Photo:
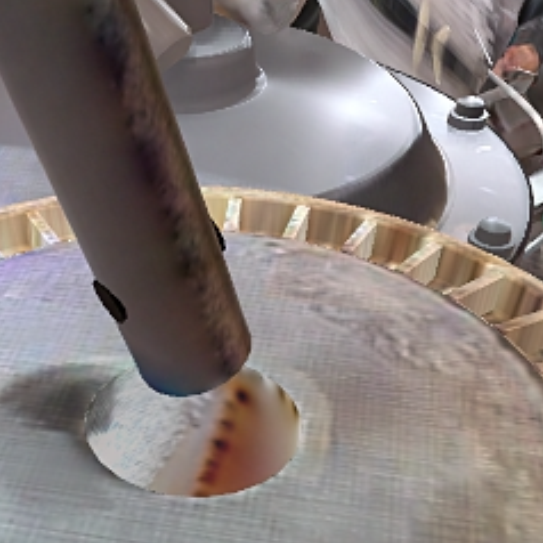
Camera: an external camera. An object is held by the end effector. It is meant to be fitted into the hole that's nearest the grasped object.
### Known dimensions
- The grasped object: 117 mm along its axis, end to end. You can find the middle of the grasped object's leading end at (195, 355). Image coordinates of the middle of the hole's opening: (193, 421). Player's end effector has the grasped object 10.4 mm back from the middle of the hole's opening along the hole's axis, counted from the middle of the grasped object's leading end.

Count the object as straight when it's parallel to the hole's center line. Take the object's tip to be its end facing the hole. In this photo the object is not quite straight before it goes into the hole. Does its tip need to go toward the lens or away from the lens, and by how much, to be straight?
Toward the lens, 7°
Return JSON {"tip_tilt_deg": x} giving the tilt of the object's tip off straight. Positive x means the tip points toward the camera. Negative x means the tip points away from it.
{"tip_tilt_deg": -7}
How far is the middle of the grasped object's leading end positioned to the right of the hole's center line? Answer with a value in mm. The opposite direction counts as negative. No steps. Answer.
0
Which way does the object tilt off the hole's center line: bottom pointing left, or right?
Right
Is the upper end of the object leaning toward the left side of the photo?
Yes
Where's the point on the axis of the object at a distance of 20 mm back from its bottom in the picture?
(141, 222)
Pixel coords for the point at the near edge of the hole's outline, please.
(190, 497)
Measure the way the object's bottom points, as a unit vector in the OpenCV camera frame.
[0.31, 0.63, 0.71]
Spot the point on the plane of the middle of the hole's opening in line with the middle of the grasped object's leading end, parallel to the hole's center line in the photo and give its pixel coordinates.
(193, 421)
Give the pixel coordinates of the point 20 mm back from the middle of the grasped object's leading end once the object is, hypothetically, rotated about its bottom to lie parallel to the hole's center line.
(201, 203)
